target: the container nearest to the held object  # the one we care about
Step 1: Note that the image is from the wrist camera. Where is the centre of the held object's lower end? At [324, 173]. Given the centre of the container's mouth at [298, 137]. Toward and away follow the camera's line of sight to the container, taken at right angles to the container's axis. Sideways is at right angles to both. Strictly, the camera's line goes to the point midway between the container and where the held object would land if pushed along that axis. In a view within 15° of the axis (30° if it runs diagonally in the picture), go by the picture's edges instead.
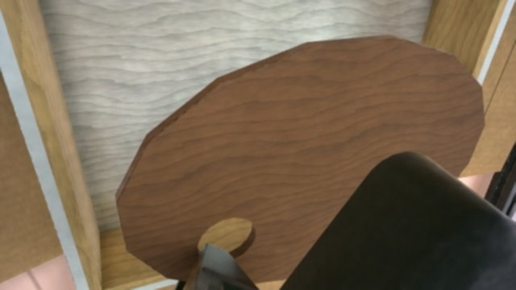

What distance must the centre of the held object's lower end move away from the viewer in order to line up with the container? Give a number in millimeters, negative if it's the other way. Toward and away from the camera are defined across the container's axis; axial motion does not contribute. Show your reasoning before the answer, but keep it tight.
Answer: Leading end at [324, 173], container at [298, 137]
Gap along the axis ≈ 20.8 mm
Pushed straight in, it lands at [302, 146]
Its miss has a component of 9.9 px away from the viewer
Scale that way ≈ 1.62 px/mm
Offset = 9.9 / 1.62 = 6.1 mm
=> -6.1
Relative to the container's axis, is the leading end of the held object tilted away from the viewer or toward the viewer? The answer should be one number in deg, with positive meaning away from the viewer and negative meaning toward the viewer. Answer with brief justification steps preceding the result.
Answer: If it were straight, the held object would be seen about 49° from end-on
It's seen about 49° from end-on
Its rear end leans 49 - 49 = 0°
=> 0
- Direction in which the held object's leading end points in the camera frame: [-0.38, -0.52, 0.77]
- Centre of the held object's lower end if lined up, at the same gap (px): [320, 163]
